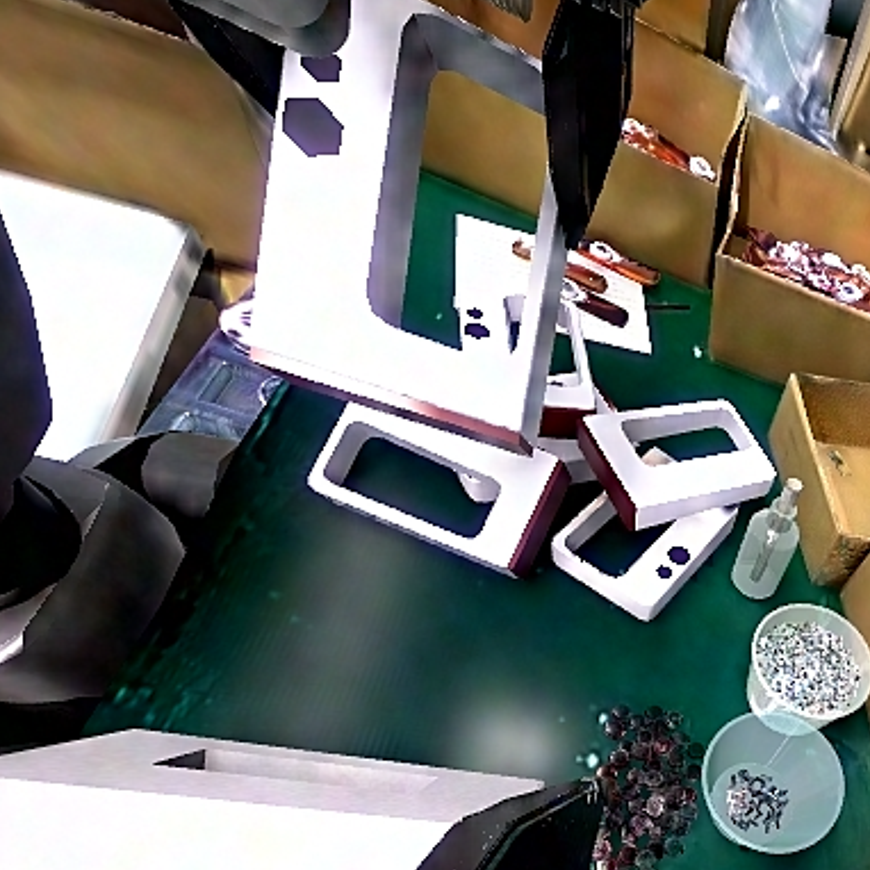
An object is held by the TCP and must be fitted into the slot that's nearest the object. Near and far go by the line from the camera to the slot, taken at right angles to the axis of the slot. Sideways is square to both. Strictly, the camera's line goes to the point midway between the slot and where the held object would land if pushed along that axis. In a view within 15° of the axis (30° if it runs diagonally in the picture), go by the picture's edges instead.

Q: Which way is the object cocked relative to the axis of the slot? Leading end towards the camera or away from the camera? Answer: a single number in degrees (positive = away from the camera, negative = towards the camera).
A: 4

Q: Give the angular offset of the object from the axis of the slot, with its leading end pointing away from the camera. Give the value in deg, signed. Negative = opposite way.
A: 4

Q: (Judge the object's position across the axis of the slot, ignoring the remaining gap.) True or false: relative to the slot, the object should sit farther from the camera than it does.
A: True

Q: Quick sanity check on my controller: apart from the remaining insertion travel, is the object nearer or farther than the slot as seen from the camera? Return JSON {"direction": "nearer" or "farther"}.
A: {"direction": "nearer"}

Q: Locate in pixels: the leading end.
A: (407, 415)

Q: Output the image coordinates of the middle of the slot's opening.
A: (310, 771)

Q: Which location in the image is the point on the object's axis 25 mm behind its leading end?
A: (418, 326)

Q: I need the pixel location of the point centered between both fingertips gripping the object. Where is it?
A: (444, 191)

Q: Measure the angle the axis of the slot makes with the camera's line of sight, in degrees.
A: 73

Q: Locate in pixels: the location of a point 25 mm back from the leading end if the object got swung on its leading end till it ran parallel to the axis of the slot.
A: (418, 328)

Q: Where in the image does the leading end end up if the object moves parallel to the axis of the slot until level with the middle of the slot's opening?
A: (355, 791)

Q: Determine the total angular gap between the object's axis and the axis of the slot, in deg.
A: 4
